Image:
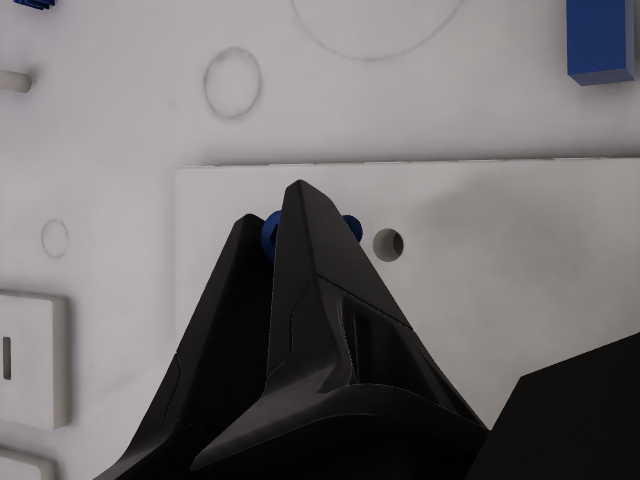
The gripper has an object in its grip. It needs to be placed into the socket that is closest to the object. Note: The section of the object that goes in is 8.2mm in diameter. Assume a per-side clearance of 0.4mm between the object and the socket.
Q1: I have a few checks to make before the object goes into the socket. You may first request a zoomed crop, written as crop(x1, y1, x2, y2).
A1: crop(310, 140, 440, 270)
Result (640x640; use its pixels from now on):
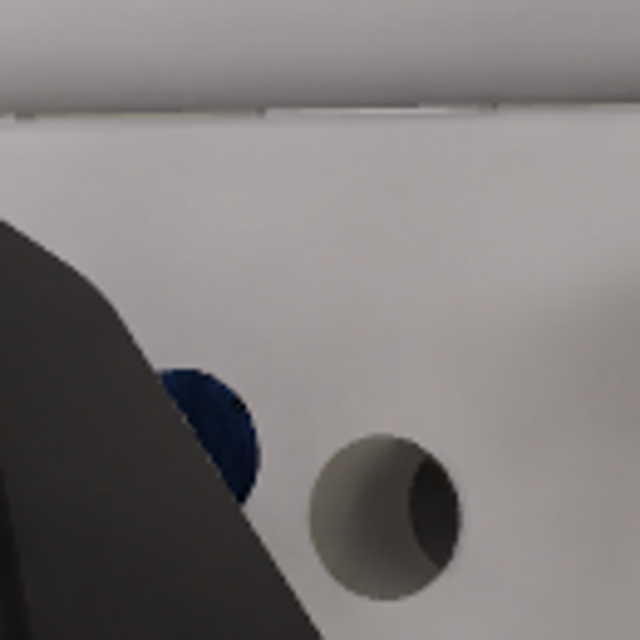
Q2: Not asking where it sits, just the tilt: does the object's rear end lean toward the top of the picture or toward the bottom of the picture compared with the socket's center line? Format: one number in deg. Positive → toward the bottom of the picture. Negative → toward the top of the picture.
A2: 2
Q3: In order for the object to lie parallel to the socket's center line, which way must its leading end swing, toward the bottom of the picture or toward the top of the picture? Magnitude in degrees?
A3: Down, 2°
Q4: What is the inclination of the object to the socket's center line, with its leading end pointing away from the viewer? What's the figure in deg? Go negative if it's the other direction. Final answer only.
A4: -3
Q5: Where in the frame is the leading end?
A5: (189, 450)
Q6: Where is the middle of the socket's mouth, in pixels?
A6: (382, 517)
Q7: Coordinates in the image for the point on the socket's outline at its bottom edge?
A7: (390, 599)
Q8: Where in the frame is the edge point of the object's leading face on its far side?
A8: (118, 456)
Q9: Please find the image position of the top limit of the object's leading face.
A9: (180, 367)
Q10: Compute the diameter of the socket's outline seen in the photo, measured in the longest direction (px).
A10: 163 px
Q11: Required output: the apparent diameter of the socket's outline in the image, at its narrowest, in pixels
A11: 148 px
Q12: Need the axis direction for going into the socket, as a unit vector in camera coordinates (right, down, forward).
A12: [0.49, -0.04, 0.87]
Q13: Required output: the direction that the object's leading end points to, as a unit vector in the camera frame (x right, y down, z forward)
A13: [0.53, -0.07, 0.84]
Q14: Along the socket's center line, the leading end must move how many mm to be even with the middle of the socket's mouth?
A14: 22 mm
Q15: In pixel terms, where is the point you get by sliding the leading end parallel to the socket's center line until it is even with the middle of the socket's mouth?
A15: (371, 438)
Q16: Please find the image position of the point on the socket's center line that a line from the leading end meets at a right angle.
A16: (202, 538)
